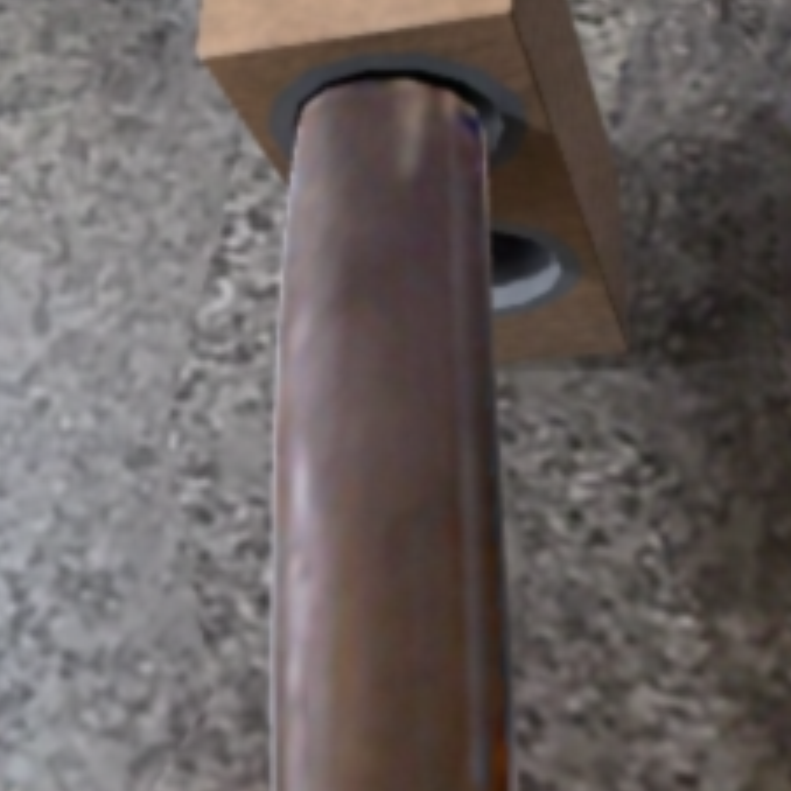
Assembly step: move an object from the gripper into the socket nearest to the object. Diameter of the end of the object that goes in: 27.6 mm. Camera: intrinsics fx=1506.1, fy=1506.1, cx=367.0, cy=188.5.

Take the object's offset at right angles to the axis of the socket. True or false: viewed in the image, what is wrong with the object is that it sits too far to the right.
False
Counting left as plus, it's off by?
1.0 mm
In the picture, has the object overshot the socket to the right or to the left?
It has overshot to the left.
